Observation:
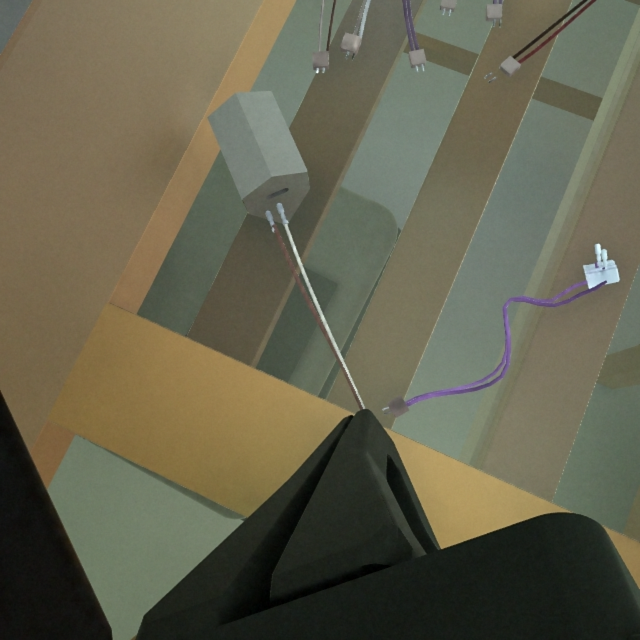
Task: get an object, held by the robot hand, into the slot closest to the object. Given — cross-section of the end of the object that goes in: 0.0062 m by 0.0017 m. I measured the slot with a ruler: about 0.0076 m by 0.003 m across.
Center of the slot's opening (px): [277, 193]

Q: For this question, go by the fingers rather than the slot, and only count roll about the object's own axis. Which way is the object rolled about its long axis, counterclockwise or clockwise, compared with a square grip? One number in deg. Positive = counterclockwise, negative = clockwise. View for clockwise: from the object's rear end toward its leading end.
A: 10

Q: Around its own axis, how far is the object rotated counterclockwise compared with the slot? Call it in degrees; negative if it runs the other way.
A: 31
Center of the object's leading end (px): [272, 207]
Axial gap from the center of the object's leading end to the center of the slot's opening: 3.5 mm
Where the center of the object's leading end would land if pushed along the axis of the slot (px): [268, 197]

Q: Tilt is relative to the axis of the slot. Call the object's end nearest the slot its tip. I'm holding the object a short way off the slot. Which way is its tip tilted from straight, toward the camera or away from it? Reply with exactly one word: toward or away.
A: away

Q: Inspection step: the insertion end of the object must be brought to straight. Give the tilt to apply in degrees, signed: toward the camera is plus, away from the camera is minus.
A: 6°
